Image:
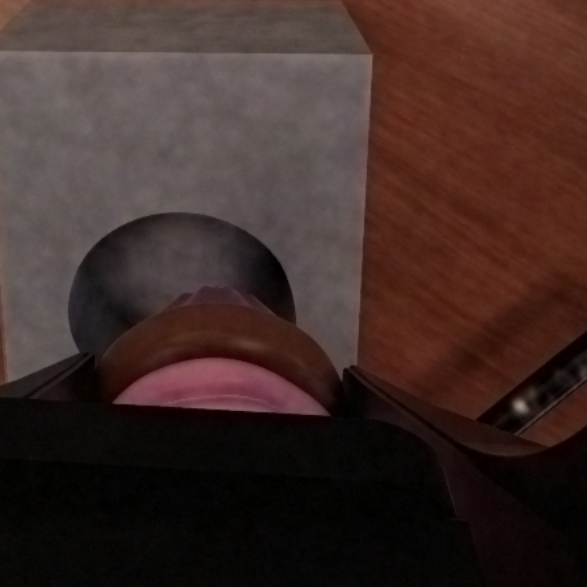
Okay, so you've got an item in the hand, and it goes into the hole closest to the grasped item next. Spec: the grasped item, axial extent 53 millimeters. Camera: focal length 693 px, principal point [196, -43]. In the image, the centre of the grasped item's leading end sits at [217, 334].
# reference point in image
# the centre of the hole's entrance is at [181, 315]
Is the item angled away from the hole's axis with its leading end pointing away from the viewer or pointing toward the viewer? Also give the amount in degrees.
Toward, 1°
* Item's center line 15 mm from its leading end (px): [216, 389]
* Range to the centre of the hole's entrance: 18.4 cm
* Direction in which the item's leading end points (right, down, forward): [0.03, -0.23, 0.97]
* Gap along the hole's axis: 5.8 mm
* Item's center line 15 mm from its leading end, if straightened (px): [216, 388]
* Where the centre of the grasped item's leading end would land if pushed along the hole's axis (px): [217, 315]
